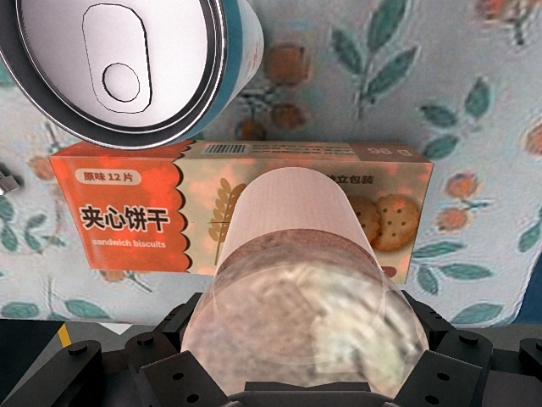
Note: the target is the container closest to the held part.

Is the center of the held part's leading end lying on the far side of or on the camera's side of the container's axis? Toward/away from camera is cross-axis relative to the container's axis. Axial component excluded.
camera's side
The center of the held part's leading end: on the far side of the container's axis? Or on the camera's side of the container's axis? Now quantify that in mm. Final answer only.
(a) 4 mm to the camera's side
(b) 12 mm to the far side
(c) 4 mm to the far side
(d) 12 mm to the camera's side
a
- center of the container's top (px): (298, 301)
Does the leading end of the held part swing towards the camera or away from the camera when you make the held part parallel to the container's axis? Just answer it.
towards
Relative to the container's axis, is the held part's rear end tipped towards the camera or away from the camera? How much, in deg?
towards, 9°
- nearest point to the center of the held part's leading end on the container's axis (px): (302, 355)
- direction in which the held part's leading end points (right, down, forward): [0.04, -0.30, 0.95]
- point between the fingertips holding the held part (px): (297, 306)
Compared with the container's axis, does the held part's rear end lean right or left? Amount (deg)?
0°
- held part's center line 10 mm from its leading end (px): (302, 369)
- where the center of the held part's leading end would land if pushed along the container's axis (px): (297, 294)
